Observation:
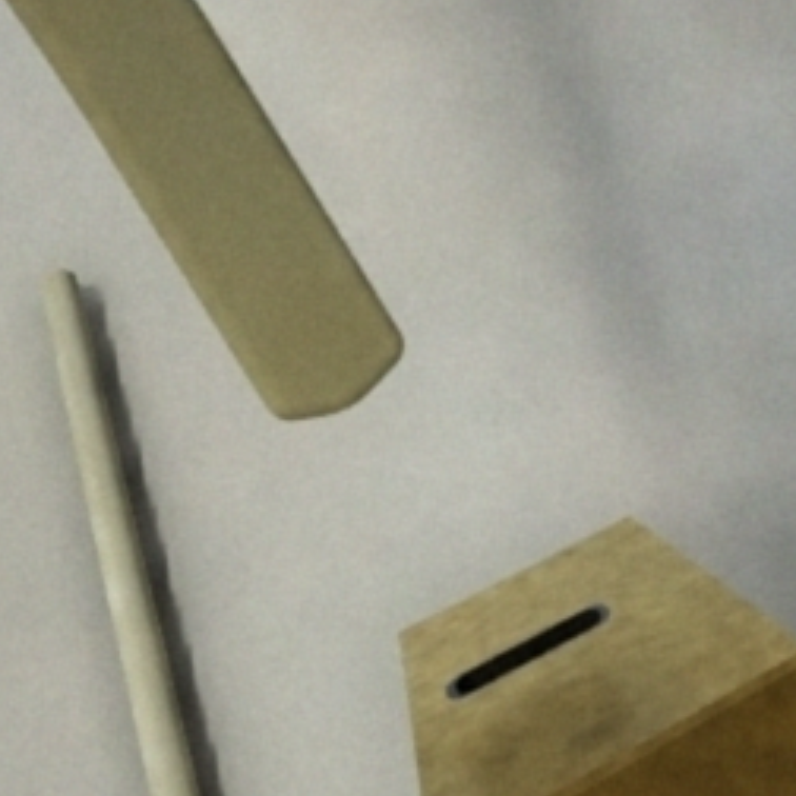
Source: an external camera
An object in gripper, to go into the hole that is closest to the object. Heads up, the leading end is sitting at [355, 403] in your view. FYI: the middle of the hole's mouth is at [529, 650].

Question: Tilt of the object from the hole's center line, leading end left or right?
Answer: right

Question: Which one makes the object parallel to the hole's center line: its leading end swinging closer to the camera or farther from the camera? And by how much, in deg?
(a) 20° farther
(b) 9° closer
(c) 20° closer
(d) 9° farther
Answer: b

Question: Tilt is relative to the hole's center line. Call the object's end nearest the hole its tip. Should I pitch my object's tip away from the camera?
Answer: No.

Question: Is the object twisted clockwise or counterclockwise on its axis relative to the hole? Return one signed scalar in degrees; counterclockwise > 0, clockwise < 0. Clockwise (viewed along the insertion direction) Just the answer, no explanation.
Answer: +8

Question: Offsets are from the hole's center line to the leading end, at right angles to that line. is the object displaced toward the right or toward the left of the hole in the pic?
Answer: toward the left

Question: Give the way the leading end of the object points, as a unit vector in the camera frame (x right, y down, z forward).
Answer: [0.41, 0.87, 0.30]

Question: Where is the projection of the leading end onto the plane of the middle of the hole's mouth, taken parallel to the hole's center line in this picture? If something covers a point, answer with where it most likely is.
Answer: [481, 675]
